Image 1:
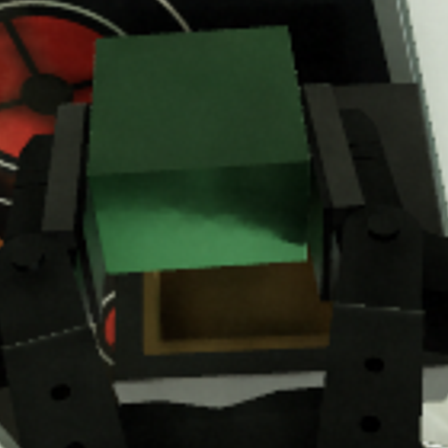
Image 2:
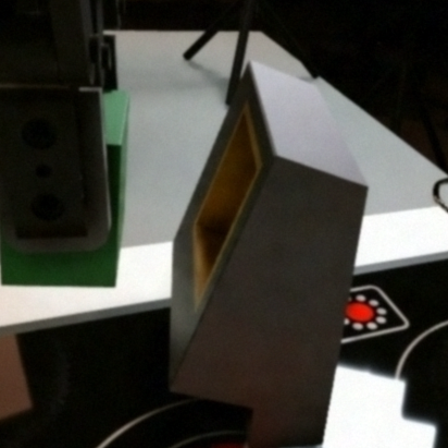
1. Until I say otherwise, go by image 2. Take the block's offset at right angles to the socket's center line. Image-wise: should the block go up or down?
Up

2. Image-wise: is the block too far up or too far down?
Too far down

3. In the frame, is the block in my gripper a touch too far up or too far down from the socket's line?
down

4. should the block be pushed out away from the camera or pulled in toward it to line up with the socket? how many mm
pushed out away from the camera, 8 mm

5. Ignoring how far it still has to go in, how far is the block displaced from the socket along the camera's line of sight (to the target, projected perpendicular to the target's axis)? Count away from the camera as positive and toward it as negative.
-8 mm

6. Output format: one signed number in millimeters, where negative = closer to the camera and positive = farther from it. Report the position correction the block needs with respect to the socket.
8

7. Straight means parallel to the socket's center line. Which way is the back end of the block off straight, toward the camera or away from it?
Away from the camera, by 6°.

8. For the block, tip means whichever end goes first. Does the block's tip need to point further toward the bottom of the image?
Yes

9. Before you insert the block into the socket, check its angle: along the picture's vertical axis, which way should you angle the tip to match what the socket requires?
Down

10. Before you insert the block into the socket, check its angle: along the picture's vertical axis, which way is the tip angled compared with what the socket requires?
Up
